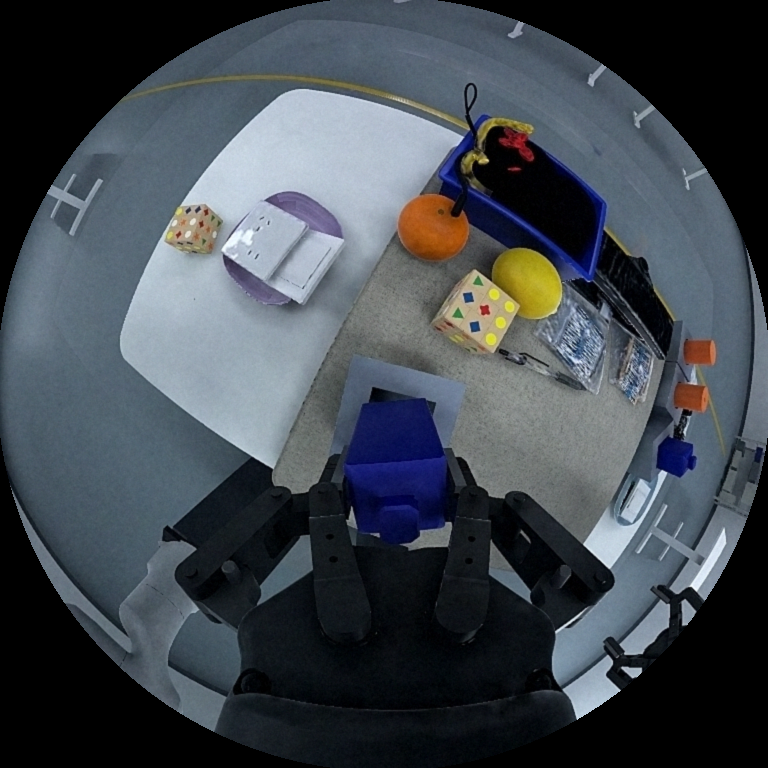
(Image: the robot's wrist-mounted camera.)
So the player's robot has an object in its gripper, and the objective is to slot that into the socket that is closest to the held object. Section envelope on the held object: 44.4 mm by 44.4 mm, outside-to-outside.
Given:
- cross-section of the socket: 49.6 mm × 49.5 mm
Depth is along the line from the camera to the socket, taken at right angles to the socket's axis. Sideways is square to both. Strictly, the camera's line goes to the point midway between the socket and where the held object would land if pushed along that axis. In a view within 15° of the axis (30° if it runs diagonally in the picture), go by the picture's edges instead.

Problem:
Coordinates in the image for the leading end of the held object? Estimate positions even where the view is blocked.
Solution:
[396, 429]
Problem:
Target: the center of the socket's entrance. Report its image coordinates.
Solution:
[396, 426]
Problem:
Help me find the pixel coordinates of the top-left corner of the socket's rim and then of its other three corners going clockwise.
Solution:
[372, 386], [436, 402], [418, 463], [356, 449]
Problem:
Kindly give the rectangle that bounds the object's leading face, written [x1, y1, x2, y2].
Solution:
[361, 397, 428, 457]
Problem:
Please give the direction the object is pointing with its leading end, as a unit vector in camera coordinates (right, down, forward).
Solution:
[0.03, -0.27, 0.96]
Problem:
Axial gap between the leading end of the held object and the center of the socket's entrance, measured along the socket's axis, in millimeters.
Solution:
Unclear from this far: roughly 0 to 21 mm. A closer look would settle it.
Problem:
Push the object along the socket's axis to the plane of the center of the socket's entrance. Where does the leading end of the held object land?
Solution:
[395, 426]
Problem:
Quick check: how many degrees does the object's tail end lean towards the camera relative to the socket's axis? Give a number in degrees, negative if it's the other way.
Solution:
-8
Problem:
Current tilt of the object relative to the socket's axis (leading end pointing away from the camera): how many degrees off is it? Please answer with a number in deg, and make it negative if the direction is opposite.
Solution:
-8
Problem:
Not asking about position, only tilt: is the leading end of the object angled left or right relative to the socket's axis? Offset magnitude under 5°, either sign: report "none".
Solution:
Right
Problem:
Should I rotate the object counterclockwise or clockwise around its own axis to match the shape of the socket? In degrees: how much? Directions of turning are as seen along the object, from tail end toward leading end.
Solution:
Clockwise, 21°
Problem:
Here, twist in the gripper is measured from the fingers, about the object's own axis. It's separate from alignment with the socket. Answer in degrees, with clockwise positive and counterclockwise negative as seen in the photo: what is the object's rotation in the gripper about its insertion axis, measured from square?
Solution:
-7°
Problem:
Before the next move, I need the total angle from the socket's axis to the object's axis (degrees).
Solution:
12°
